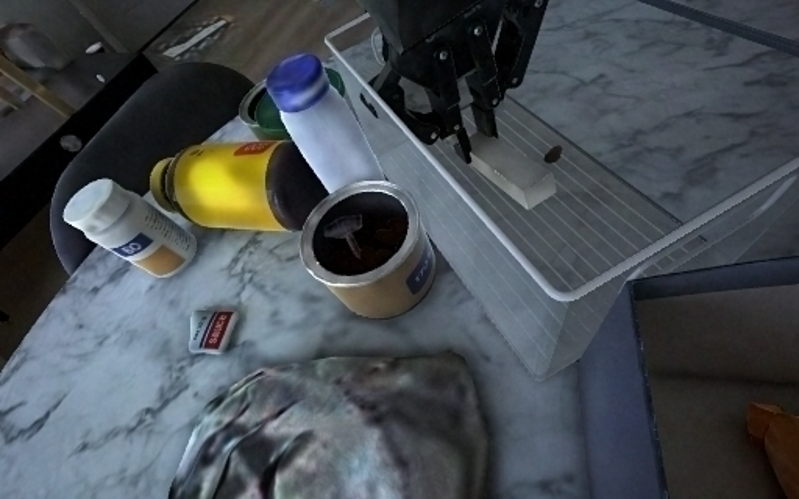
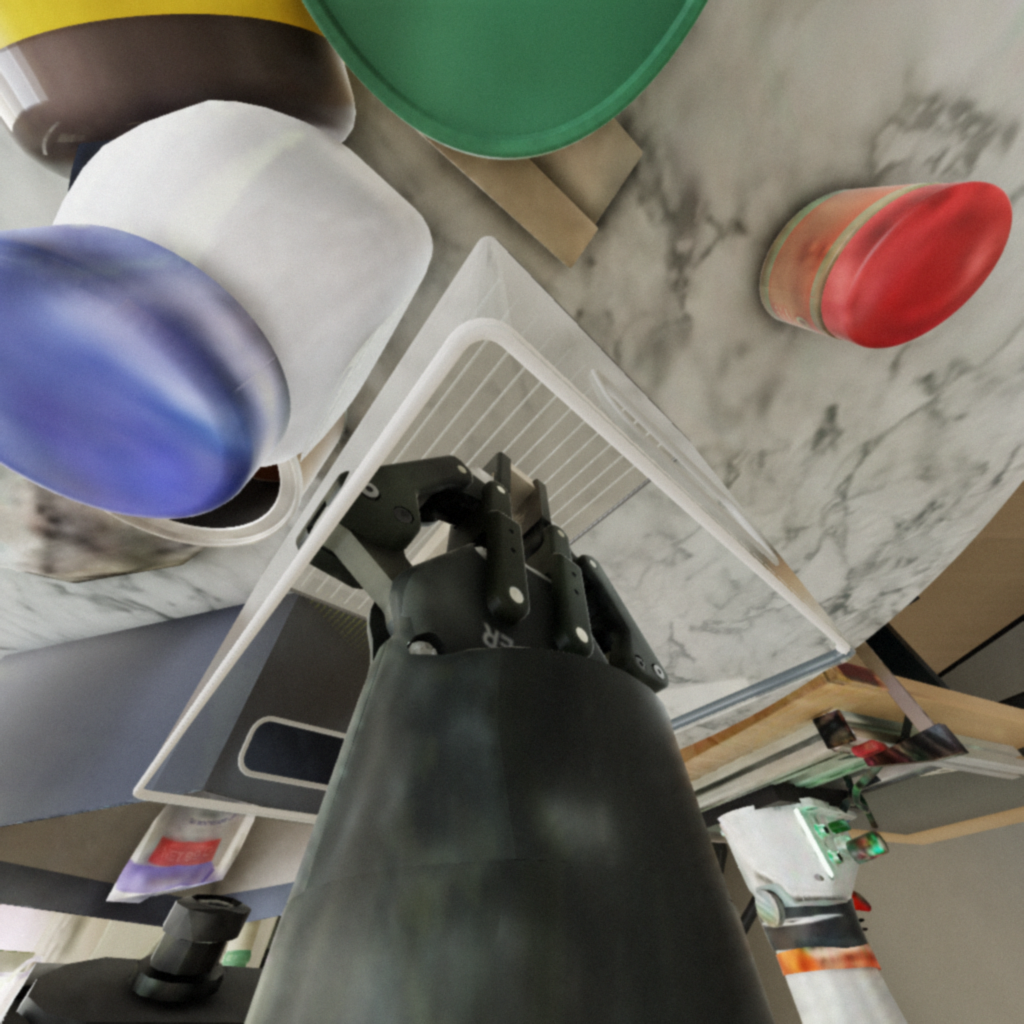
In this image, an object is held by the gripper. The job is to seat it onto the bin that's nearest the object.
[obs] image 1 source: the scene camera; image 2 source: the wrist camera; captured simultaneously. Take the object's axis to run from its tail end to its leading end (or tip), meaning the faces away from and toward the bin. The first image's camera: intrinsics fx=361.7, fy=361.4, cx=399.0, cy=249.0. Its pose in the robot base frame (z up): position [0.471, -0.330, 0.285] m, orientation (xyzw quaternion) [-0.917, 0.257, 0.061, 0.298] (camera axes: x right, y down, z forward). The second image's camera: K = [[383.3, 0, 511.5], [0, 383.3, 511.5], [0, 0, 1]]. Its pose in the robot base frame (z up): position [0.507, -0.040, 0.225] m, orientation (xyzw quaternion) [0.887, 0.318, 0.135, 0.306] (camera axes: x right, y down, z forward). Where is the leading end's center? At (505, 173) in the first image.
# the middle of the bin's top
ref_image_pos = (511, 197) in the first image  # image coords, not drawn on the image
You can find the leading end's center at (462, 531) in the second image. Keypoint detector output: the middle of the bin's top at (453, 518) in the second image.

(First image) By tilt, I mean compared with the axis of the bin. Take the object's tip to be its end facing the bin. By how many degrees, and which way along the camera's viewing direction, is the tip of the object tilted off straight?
10° toward the camera

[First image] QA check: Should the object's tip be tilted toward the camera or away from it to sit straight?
The tip should be tilted 10° away from the camera.

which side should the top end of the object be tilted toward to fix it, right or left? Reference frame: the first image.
right

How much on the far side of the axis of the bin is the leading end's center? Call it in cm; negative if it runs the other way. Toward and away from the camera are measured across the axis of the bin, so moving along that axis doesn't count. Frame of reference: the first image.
+0.84

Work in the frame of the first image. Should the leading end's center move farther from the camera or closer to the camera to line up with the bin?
closer

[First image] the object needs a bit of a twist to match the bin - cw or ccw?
ccw
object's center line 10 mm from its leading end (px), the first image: (501, 163)
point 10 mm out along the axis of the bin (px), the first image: (511, 189)
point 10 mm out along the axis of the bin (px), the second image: (452, 529)
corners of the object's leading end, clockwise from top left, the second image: (500, 454), (533, 480), (429, 598), (395, 579)
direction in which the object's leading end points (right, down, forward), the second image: [-0.15, -0.41, 0.90]
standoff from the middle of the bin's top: 1.94 cm
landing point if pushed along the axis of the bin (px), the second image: (464, 509)
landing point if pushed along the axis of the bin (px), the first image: (505, 190)

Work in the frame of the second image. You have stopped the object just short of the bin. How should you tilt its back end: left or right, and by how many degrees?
Left, 4°

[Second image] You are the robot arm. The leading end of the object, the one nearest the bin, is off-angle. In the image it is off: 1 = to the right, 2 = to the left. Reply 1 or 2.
2
